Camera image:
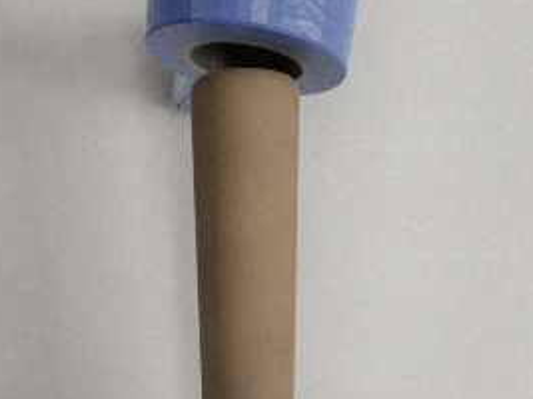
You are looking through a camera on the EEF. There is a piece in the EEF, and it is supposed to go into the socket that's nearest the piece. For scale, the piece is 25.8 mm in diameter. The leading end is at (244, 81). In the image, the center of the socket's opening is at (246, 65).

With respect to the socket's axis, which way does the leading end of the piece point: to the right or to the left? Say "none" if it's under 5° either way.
Left
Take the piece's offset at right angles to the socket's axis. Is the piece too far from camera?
No
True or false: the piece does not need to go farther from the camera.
False
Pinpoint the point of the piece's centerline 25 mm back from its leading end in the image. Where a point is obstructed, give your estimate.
(246, 197)
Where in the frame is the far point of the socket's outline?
(245, 82)
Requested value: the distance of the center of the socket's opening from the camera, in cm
15.8 cm
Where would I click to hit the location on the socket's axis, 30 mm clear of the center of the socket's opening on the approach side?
(232, 201)
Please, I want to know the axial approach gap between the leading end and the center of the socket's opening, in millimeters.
4.2
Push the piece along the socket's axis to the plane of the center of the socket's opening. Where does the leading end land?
(247, 60)
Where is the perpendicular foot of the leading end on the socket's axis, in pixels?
(244, 85)
